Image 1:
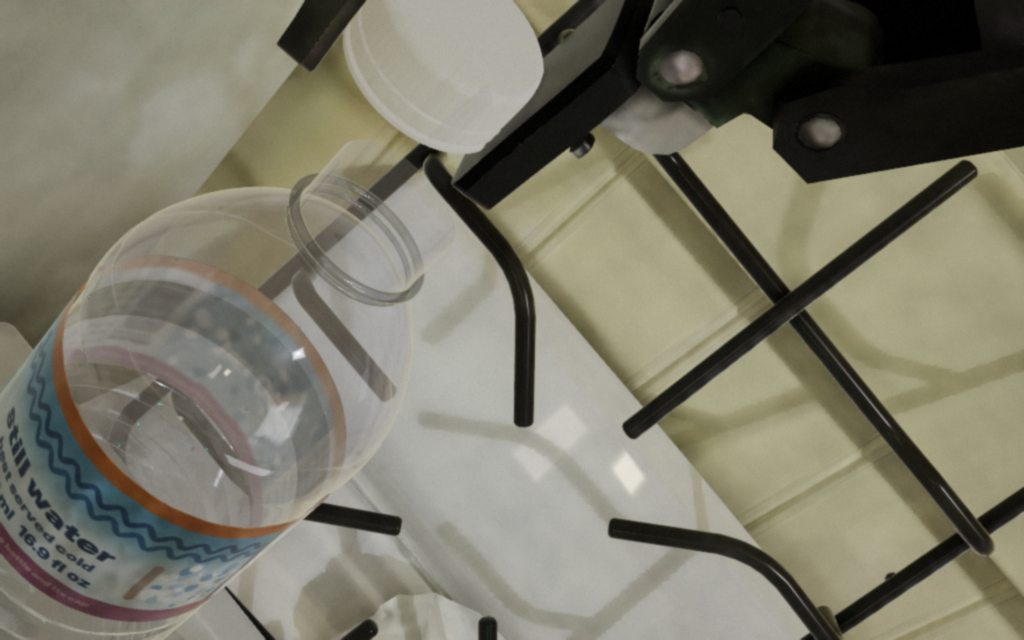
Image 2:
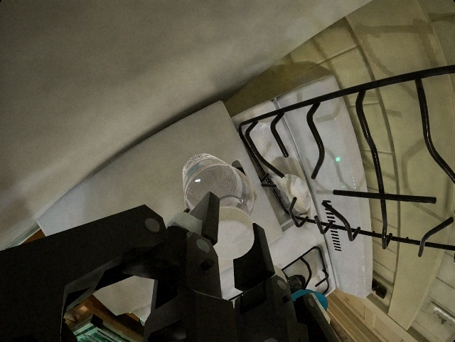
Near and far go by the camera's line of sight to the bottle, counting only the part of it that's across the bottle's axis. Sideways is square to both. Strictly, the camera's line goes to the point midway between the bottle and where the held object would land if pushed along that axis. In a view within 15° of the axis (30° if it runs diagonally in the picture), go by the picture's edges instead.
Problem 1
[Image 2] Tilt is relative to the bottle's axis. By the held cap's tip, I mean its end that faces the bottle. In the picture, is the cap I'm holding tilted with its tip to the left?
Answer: No

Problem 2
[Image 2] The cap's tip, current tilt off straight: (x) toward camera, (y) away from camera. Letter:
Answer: x

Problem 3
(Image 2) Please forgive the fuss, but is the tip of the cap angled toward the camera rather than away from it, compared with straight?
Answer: Yes

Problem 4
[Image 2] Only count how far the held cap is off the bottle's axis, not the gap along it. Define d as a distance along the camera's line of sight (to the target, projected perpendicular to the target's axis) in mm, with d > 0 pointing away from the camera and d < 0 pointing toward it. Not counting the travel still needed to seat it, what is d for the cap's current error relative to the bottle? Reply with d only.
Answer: -8

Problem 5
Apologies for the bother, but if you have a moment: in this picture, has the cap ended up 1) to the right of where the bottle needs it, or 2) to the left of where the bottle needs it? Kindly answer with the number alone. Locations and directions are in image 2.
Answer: 2

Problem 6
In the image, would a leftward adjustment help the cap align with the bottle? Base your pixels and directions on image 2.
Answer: No
